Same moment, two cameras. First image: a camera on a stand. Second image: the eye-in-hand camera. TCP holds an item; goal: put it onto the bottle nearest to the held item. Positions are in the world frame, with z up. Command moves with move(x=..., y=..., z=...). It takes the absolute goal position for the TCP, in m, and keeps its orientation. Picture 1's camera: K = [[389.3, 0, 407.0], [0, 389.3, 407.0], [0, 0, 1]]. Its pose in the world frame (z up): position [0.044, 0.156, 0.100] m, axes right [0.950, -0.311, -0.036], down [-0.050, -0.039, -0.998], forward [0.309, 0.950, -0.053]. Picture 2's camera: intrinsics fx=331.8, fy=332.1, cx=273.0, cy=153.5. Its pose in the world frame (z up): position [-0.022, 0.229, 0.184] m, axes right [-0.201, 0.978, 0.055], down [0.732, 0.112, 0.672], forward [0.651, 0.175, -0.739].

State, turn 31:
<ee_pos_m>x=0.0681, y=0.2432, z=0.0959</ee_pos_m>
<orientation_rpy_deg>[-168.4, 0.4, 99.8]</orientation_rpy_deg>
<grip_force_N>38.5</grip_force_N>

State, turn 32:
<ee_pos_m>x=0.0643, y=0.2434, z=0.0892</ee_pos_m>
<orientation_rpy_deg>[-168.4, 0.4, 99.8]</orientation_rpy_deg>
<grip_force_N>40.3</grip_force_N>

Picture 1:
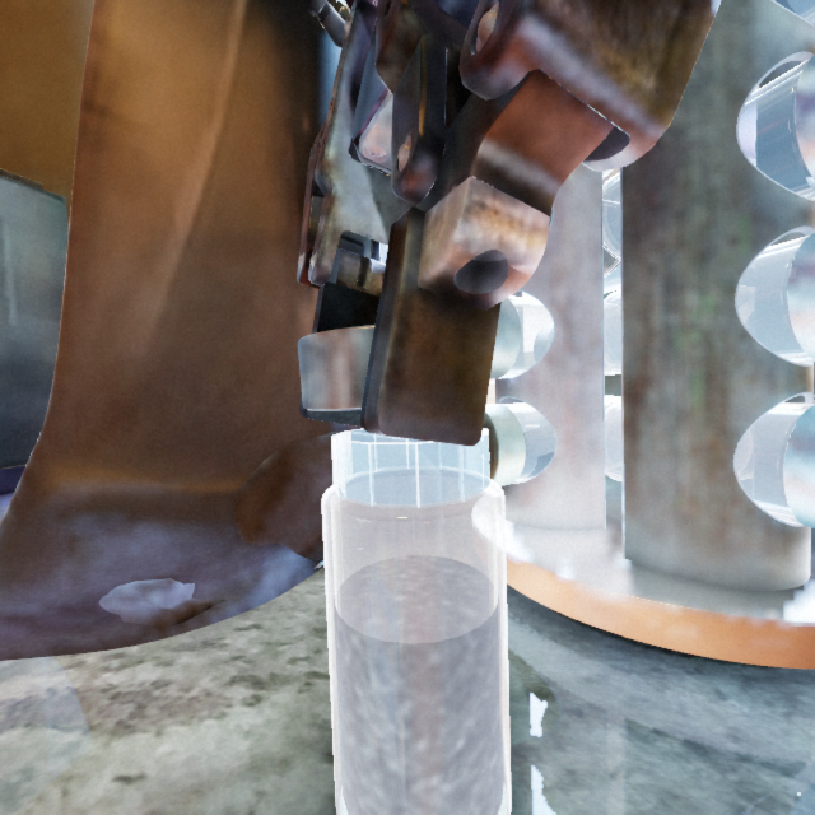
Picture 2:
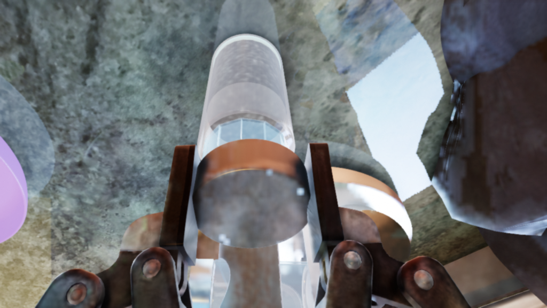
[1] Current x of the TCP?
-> 0.0643
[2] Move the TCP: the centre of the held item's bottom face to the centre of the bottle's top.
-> move(x=0.0670, y=0.2418, z=0.0820)
